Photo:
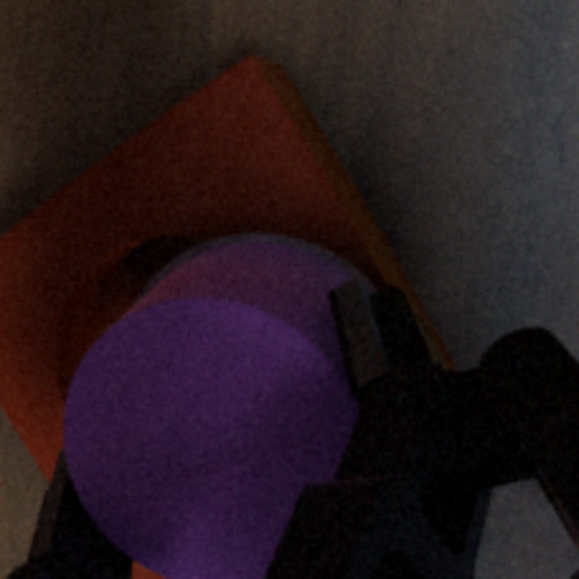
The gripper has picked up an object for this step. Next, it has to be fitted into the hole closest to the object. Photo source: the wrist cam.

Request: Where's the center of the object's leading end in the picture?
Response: (260, 381)

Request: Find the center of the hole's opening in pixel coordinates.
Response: (179, 379)

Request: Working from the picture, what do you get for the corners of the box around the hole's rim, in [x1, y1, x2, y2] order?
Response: [55, 236, 320, 506]

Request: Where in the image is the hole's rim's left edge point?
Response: (55, 366)

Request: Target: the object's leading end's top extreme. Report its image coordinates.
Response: (263, 232)

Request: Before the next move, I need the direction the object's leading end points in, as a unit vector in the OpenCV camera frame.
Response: [0.21, -0.24, 0.95]

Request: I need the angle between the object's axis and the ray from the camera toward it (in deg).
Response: 19 deg

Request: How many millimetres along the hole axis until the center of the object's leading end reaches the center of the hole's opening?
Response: 5 mm

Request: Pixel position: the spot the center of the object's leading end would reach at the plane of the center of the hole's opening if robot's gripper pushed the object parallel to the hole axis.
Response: (266, 375)

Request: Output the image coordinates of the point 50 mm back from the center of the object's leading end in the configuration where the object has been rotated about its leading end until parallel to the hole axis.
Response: (191, 466)

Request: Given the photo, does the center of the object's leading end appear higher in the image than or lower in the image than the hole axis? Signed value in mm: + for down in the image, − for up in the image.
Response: -4

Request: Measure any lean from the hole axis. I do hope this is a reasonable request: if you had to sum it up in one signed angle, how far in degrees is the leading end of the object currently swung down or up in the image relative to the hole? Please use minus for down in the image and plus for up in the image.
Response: -4°

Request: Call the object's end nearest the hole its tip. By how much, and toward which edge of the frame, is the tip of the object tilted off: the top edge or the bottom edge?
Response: 4° toward the bottom edge

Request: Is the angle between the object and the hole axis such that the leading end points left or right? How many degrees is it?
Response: Left, 4 deg
